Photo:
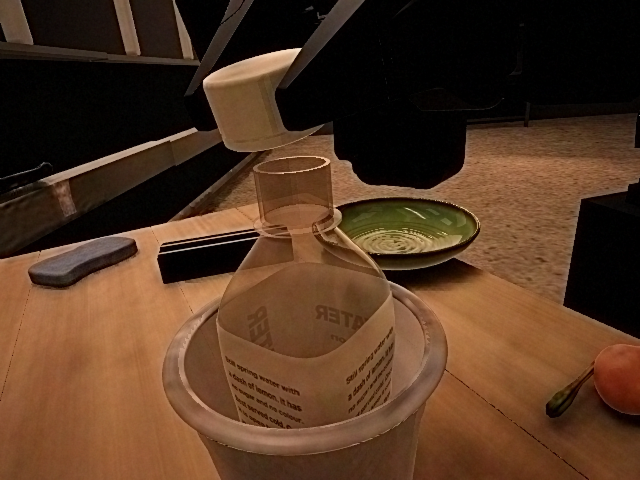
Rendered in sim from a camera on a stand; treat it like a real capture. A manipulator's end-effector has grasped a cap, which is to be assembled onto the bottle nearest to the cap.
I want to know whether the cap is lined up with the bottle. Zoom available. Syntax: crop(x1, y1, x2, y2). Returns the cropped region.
crop(160, 20, 360, 220)
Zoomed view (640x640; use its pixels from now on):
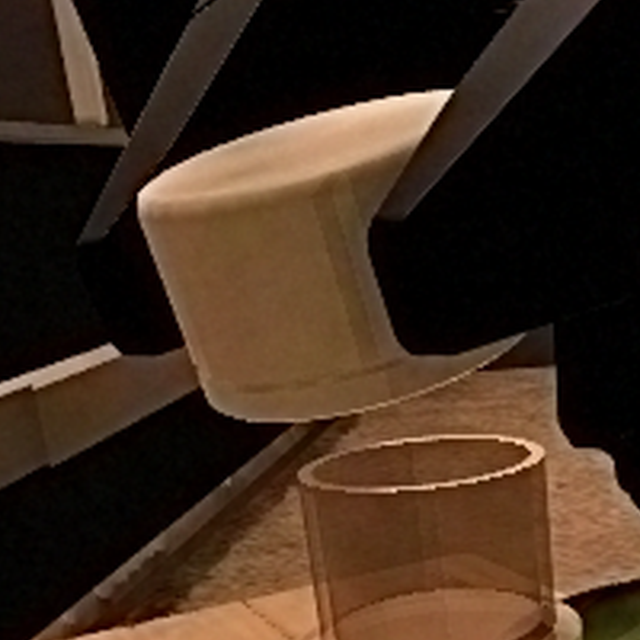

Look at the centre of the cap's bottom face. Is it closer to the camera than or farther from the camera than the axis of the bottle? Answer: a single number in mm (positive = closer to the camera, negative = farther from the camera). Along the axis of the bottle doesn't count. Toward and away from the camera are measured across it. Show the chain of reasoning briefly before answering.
Leading end at (373, 350), bottle at (421, 460)
Gap along the axis ≈ 11.5 mm
Pushed straight on, it lands at (387, 470)
Its miss has a component of 6.1 px closer to the camera
Scale that way ≈ 2.03 px/mm
Offset = 6.1 / 2.03 = 3.0 mm
=> 3.0

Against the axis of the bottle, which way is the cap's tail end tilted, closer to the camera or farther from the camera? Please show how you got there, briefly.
If it were straight, the cap would be seen about 83° from end-on
It's seen about 73° from end-on
Its tail end leans 83 - 73 = 10° closer to the camera, so its leading end points farther from the camera
=> Closer

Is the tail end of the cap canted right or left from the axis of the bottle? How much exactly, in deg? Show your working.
Leading end at (373, 350)
10 mm back along its center line: (341, 244)
If it were straight, that would be at (360, 238)
The difference has a component of 18.6 px left
At about 11.01 px/mm, that's 18.6 / 11.01 = 1.7 mm
Its tail end leans asin(1.7 / 10) = 10° that way, so its leading end points right
=> 10° left

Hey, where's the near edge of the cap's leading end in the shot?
(383, 407)

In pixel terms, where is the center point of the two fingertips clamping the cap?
(219, 293)

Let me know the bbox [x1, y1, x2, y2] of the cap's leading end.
[208, 287, 539, 425]

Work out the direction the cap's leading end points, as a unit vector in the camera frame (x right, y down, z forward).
[0.23, 0.81, 0.54]

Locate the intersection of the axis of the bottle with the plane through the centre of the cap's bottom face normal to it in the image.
(408, 343)
